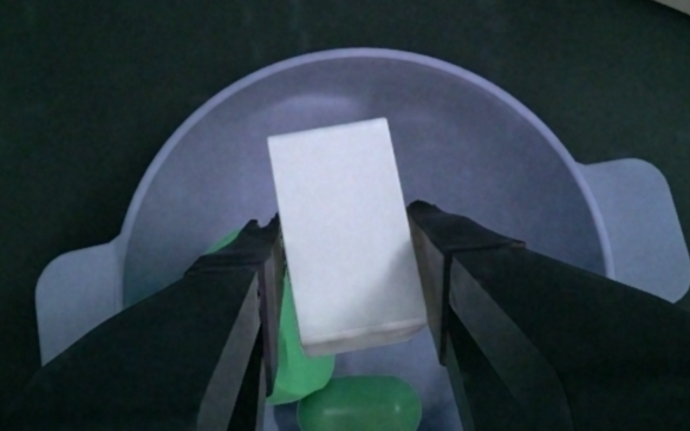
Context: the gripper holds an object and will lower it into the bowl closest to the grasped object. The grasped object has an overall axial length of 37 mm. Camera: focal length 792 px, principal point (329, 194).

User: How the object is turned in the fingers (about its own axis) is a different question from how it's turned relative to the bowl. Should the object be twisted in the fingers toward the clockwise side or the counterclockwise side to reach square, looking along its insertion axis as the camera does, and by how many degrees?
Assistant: the clockwise side, 6.5 degrees

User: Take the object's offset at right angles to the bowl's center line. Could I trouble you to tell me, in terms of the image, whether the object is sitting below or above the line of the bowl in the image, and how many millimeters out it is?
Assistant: Below, 0.6 mm

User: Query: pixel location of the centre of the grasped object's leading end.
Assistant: (341, 263)

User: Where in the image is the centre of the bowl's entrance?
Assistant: (365, 276)

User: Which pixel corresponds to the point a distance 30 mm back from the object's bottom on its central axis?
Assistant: (344, 234)

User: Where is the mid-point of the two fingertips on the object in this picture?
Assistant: (339, 221)

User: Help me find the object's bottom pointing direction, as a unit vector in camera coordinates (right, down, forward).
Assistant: [0.00, 0.26, 0.97]

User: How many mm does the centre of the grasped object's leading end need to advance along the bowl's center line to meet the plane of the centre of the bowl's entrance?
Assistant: Can't tell exactly when looking along the axis: roughly 13 to 33 mm. A look from the side would settle it.

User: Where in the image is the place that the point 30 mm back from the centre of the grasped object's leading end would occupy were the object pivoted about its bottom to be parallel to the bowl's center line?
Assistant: (345, 233)

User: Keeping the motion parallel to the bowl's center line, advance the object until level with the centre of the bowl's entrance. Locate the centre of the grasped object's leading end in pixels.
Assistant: (339, 279)
